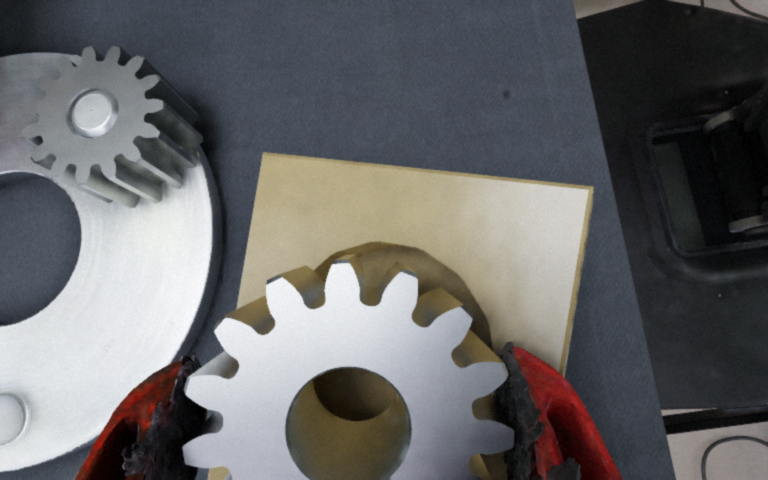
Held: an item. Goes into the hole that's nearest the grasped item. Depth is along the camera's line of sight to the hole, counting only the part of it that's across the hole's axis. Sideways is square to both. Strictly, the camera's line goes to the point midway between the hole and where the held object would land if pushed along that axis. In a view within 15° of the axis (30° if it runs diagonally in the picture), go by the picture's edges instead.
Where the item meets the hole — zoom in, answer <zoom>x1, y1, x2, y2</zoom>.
<zoom>160, 60, 580, 480</zoom>
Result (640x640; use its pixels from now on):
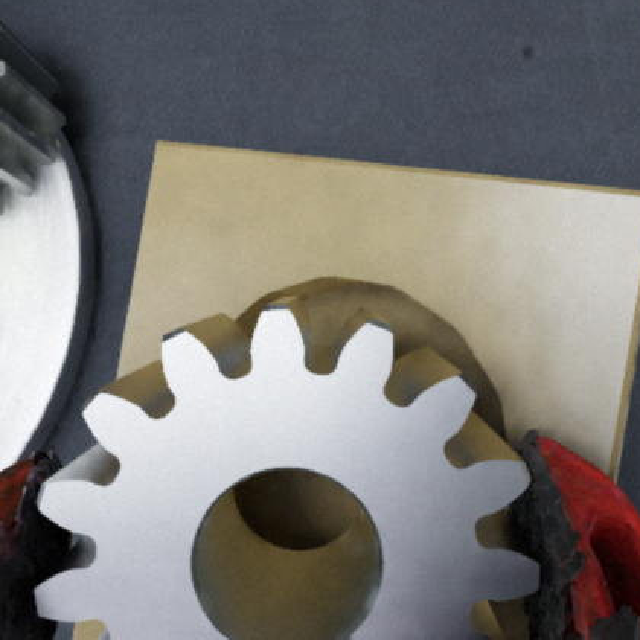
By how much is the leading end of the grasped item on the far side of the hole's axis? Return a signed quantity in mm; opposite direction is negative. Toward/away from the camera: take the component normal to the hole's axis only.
1.2
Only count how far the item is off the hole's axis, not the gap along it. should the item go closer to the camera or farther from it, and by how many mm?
closer to the camera, 1.2 mm
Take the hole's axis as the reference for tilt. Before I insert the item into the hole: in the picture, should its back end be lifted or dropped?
Lifted
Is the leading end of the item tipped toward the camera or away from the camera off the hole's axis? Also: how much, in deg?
Away, 19 degrees
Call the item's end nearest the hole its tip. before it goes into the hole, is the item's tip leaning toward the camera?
no
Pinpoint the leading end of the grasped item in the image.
(300,482)
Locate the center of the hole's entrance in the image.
(332,453)
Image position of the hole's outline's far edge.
(190,509)
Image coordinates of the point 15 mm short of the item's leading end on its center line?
(293,524)
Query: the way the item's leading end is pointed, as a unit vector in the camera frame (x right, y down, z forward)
[-0.01, 0.00, 1.00]
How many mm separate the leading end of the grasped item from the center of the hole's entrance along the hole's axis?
8.8 mm
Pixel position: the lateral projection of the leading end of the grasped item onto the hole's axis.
(303,464)
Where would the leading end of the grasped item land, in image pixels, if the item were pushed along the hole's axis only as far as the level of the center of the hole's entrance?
(329,470)
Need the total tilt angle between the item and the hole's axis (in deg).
23 degrees
